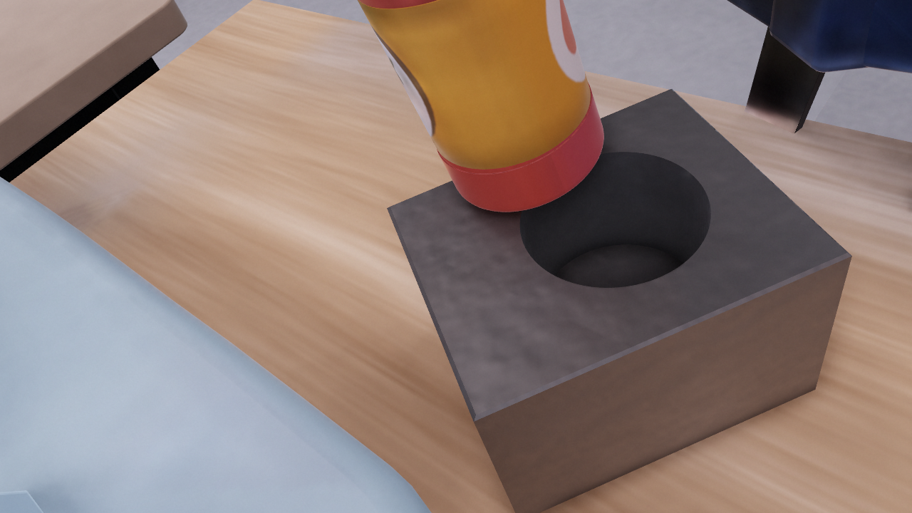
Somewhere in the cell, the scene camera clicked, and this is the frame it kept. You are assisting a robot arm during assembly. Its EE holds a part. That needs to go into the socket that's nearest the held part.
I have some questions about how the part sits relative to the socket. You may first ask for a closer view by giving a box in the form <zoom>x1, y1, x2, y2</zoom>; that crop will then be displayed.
<zoom>350, 0, 860, 510</zoom>
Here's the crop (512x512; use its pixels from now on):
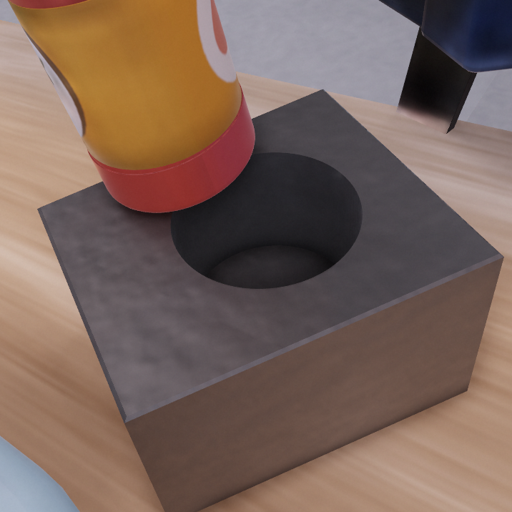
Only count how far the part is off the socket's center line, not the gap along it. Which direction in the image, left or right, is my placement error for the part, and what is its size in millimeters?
Left, 15 mm
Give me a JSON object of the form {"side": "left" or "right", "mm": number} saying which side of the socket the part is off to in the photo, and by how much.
{"side": "left", "mm": 15}
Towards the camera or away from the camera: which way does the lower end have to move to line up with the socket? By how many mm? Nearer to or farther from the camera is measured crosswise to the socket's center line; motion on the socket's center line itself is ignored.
towards, 17 mm
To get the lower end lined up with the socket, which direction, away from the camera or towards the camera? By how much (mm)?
towards, 17 mm
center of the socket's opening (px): (263, 215)
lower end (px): (179, 158)
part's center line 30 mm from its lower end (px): (129, 40)
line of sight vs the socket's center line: 44°
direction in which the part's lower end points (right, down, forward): [0.37, 0.62, 0.69]
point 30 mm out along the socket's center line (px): (249, 89)
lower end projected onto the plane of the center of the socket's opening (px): (182, 172)
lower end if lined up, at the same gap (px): (261, 200)
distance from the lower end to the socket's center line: 22 mm
